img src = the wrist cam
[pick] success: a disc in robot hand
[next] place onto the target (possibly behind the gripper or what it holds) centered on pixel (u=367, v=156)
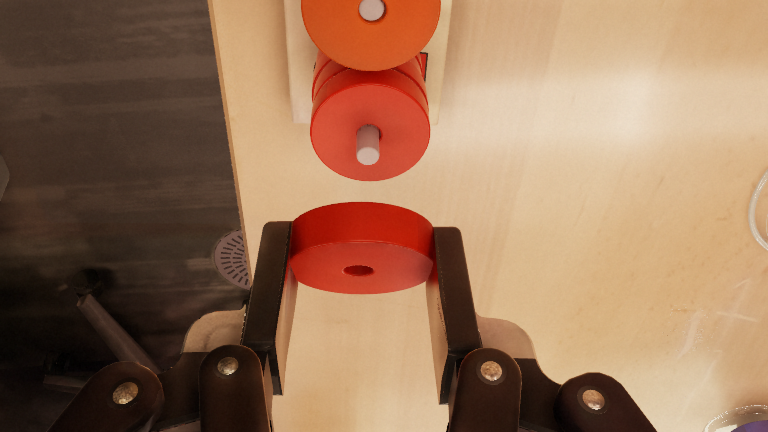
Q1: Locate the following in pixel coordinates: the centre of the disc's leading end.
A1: (361, 233)
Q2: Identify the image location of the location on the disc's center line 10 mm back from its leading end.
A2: (361, 270)
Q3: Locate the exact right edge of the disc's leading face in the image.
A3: (434, 233)
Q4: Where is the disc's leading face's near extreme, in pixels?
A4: (360, 200)
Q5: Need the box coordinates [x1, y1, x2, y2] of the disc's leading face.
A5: [288, 200, 434, 259]
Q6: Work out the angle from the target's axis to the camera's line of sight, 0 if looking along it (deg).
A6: 38°
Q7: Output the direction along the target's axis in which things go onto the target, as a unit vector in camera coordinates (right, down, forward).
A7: [-0.03, -0.68, 0.73]
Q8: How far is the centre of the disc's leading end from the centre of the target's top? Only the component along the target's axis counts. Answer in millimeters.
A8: 34 mm
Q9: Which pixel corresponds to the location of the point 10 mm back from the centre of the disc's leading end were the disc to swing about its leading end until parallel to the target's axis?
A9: (361, 262)
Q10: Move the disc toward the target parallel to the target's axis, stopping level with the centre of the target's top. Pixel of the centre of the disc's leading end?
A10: (361, 151)
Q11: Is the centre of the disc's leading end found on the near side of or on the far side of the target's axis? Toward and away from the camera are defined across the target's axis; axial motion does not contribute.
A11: Near side
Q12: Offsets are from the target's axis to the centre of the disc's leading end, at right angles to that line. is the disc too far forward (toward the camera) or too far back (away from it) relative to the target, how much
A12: too far forward, 2 mm
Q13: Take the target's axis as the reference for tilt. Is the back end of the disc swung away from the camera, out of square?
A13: Yes
